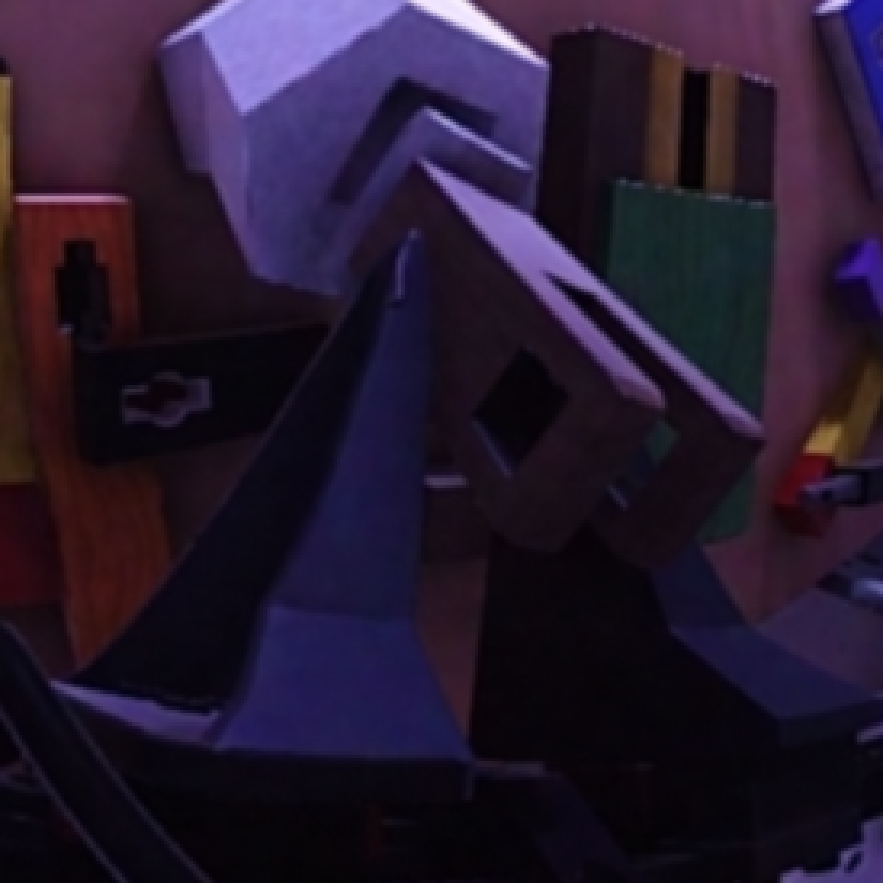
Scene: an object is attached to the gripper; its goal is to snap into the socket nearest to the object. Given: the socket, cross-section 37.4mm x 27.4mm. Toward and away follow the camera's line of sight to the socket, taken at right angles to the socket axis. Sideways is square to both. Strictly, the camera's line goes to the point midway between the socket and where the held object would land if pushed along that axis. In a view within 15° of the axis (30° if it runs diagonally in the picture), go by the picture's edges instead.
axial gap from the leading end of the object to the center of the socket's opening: 17 mm
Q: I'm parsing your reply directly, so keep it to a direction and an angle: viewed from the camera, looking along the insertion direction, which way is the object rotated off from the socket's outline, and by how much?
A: clockwise 6°
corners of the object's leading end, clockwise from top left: [419, 102], [529, 165], [426, 318], [312, 266]
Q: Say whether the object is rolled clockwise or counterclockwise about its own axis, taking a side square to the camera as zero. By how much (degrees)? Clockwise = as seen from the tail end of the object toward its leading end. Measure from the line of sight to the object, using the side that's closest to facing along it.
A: counterclockwise, 23 deg
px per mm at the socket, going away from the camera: 3.8
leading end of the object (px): [422, 216]
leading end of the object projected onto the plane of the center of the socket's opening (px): [388, 171]
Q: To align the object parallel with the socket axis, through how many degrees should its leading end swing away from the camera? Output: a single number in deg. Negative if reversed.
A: -13
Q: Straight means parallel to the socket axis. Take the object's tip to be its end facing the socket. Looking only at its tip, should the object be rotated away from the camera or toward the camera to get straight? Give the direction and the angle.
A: Toward the camera, 13°
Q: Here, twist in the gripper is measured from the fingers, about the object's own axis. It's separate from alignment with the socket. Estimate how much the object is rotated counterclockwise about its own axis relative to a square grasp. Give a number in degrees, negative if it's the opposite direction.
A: -6
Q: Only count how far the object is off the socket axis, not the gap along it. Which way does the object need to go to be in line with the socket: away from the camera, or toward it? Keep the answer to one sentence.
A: It needs to go away from the camera.
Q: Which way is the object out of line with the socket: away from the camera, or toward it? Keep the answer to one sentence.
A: It is out of line toward the camera.
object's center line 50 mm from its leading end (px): [536, 360]
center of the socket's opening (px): [404, 174]
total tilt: 13 deg
